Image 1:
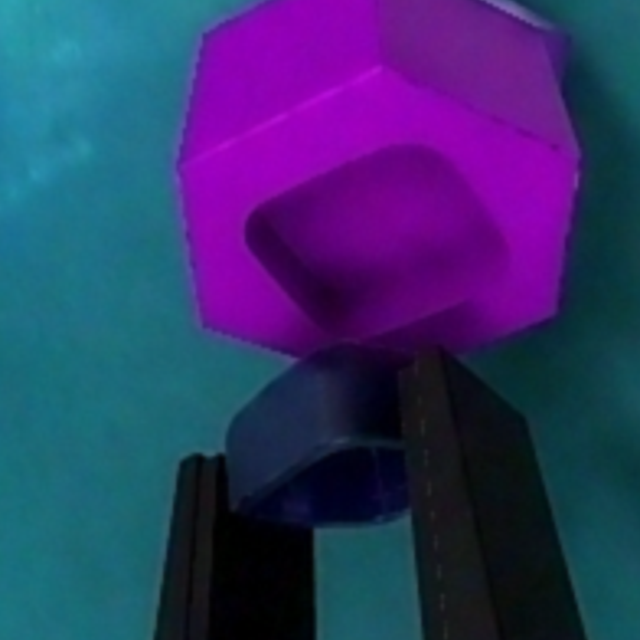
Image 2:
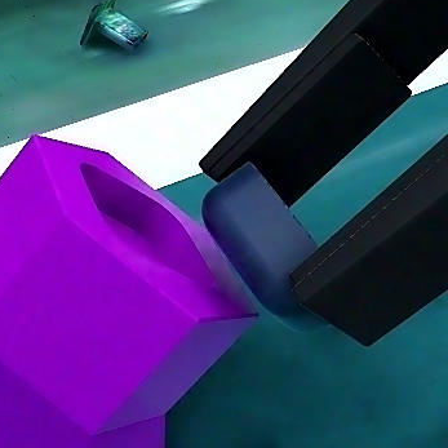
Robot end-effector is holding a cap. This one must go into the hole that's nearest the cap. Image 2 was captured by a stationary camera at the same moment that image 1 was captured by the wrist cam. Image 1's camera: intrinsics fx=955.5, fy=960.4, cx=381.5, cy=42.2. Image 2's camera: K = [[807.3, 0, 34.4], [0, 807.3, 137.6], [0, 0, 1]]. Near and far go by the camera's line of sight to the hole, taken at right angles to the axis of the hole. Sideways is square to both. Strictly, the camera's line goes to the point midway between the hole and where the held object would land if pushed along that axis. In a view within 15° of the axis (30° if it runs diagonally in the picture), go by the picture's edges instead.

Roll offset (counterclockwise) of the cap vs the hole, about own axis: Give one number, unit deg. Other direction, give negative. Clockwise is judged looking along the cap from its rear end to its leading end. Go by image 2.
26.3
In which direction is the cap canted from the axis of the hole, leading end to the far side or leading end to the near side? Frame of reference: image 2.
Near side
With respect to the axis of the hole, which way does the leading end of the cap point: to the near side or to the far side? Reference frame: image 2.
Near side
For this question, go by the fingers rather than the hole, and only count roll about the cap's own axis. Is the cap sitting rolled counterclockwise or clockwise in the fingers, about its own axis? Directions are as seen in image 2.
Counterclockwise
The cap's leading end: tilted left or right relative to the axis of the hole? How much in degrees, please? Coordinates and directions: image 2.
Left, 12.1 degrees
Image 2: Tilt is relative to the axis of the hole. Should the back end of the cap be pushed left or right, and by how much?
Left, 12.1°
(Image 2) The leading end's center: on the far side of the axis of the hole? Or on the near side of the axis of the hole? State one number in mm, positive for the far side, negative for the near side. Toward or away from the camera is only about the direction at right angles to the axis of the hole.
-1
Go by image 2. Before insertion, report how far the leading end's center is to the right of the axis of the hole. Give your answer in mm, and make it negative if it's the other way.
22
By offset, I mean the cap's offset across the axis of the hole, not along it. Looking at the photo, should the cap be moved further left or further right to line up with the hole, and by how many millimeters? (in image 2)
Further left, 22 mm
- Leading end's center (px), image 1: (346, 380)
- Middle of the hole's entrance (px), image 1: (380, 248)
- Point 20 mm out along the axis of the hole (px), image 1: (386, 366)
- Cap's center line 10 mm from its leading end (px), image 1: (357, 448)
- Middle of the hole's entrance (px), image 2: (146, 222)
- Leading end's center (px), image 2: (243, 275)
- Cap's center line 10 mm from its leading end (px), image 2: (283, 247)
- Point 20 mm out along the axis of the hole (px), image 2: (206, 153)
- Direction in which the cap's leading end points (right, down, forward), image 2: [-0.78, 0.60, 0.16]
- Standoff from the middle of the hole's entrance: 6 mm
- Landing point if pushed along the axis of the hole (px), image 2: (224, 294)
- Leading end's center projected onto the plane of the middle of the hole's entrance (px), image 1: (346, 349)
